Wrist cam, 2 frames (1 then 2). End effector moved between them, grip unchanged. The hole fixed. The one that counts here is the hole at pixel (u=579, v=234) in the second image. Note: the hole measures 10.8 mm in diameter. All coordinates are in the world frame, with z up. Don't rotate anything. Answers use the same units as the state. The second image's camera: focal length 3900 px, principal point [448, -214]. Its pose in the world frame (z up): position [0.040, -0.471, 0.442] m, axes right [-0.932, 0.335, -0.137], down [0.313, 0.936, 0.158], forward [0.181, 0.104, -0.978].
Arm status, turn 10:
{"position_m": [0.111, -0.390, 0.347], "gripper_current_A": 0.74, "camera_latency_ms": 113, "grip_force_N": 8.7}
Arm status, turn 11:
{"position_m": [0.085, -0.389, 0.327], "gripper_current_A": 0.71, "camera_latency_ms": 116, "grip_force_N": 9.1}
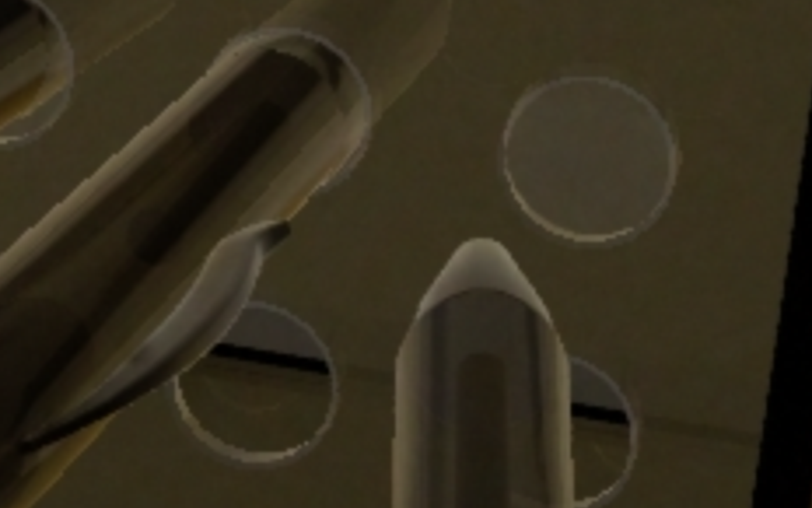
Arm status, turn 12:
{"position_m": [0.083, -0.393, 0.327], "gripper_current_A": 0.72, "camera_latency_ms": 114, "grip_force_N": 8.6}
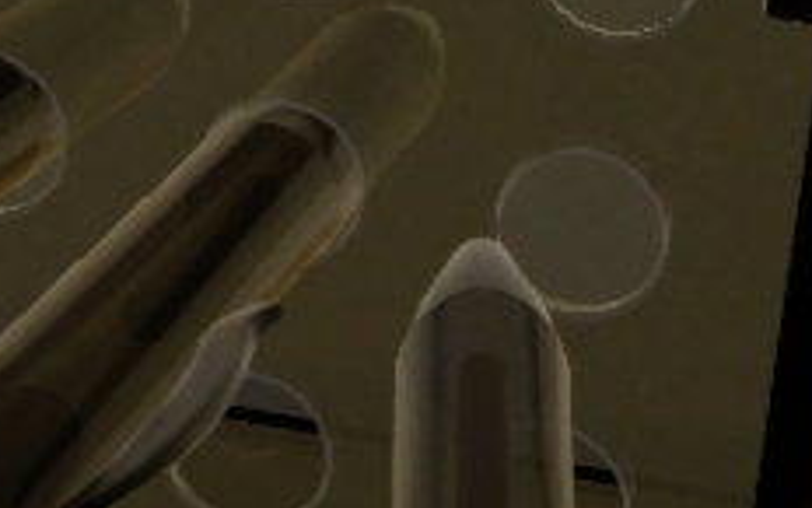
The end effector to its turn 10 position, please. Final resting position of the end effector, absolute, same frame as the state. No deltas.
[0.111, -0.390, 0.347]
